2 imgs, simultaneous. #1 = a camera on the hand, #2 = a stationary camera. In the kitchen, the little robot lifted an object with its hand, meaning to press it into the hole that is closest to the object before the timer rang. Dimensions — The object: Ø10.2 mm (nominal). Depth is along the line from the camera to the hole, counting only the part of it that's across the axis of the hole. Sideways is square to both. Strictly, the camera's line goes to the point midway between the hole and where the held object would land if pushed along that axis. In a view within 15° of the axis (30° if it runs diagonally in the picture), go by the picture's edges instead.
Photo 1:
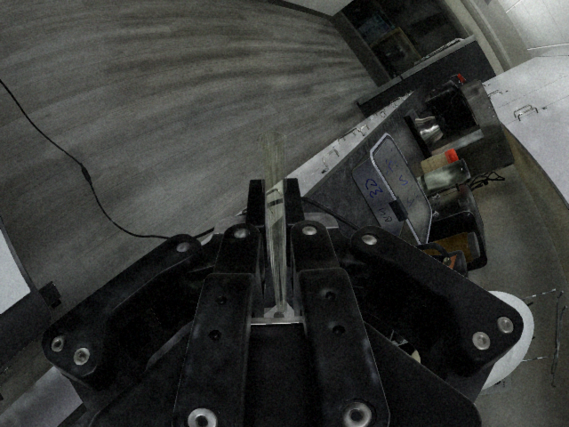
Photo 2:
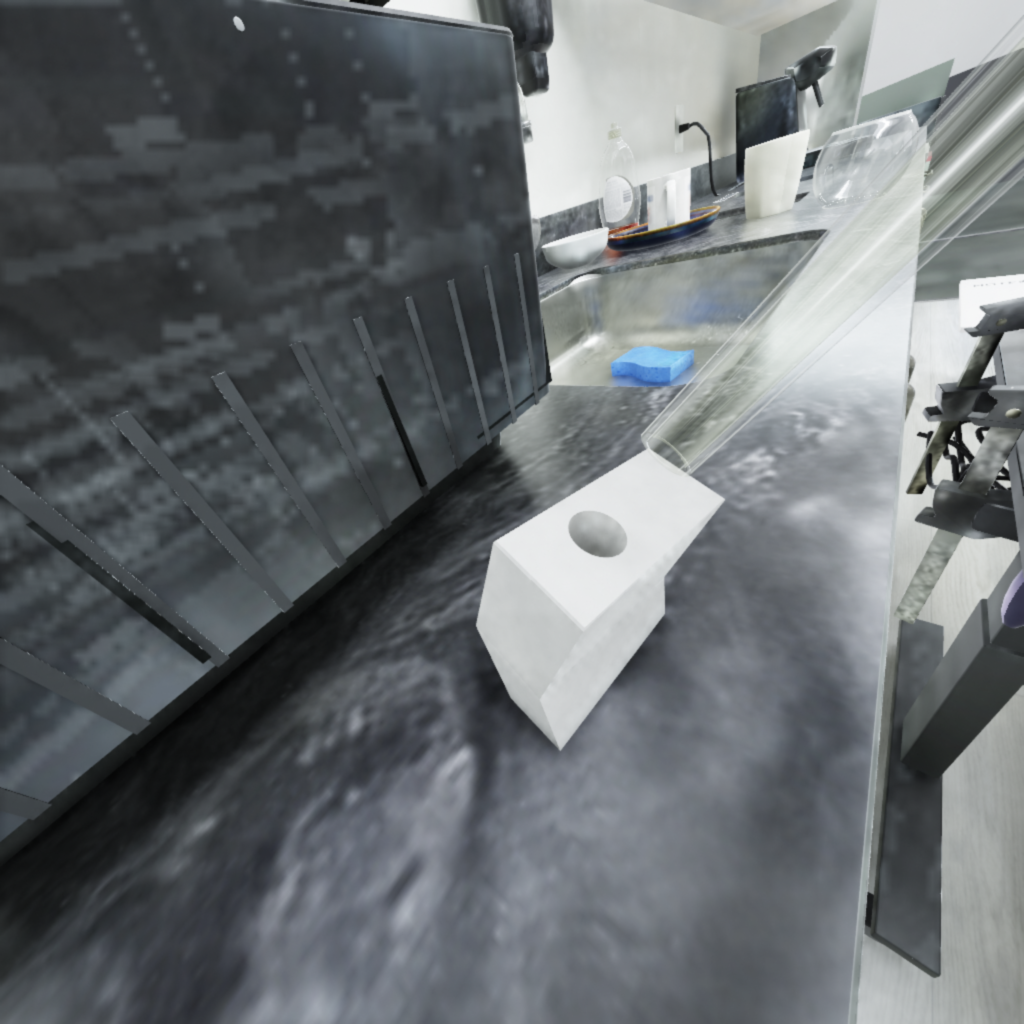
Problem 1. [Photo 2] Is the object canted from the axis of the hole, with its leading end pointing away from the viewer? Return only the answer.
no

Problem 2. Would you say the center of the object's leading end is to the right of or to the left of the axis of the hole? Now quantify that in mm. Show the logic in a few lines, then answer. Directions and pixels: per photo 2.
Leading end at (665, 454), hole at (597, 532)
Gap along the axis ≈ 22.5 mm
Pushed straight in, it lands at (616, 540)
Its miss has a component of 20.1 px to the right
Scale that way ≈ 5.0 px/mm
Offset = 20.1 / 5.0 = 4.0 mm
Final answer: right, 4.0 mm

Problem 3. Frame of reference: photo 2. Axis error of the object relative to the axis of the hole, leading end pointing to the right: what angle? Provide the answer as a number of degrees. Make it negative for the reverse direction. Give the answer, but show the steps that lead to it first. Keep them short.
Leading end at (665, 454)
30 mm back along its center line: (849, 271)
If it were straight, that would be at (786, 240)
The difference has a component of 77.3 px to the right
At about 9.61 px/mm, that's 77.3 / 9.61 = 8.0 mm
Its rear end leans asin(8.0 / 30) = 15° that way, so its leading end points to the left
Final answer: -15
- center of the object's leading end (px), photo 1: (281, 309)
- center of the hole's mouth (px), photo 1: (278, 316)
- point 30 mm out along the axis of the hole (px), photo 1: (287, 309)
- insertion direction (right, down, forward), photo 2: [-0.16, 0.68, 0.72]
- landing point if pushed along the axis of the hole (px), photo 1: (275, 315)

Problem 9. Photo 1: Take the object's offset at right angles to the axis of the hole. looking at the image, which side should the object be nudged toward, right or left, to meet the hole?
right

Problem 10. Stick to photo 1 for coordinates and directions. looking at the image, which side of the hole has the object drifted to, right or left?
left
